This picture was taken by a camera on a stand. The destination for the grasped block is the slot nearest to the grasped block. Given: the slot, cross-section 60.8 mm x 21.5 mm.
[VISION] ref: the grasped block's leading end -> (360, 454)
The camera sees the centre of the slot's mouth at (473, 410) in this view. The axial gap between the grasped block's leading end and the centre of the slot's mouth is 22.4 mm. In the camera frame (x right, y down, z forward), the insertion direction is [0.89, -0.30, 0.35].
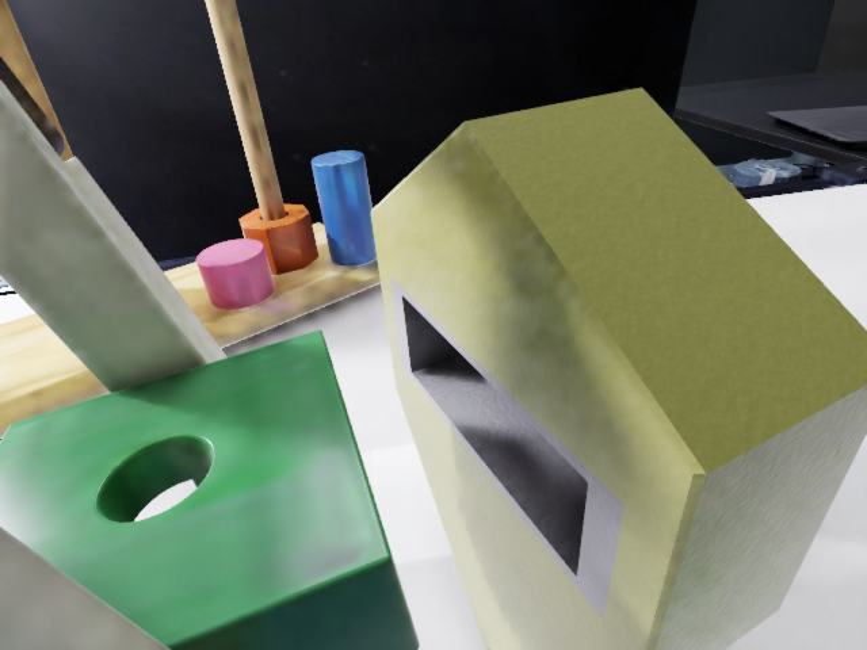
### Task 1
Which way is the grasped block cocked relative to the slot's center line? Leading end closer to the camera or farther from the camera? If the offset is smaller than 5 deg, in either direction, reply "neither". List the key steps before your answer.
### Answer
If it were straight, the grasped block would be seen about 82° from end-on
It's seen about 90° from end-on
Its tail end leans 90 - 82 = 8° farther from the camera, so its leading end points closer to the camera
Answer: closer
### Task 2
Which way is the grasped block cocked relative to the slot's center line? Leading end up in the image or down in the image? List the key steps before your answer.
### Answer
Leading end at (360, 454)
30 mm back along its center line: (182, 518)
If it were straight, that would be at (177, 529)
The difference has a component of 9.1 px up in the image
At about 6.47 px/mm, that's 9.1 / 6.47 = 1.4 mm
Its tail end leans asin(1.4 / 30) = 3° that way, so its leading end points down in the image
Answer: down
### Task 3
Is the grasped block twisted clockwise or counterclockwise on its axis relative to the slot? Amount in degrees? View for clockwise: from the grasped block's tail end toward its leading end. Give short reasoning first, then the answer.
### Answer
Across its leading end, its midline runs from (346, 410) to (373, 494)
Matched to the slot, that would run from (347, 412) to (372, 492)
So it's rolled about 3° counterclockwise
Answer: 3 deg counterclockwise
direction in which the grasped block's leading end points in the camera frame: [0.94, -0.30, 0.20]
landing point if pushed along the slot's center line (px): (472, 408)
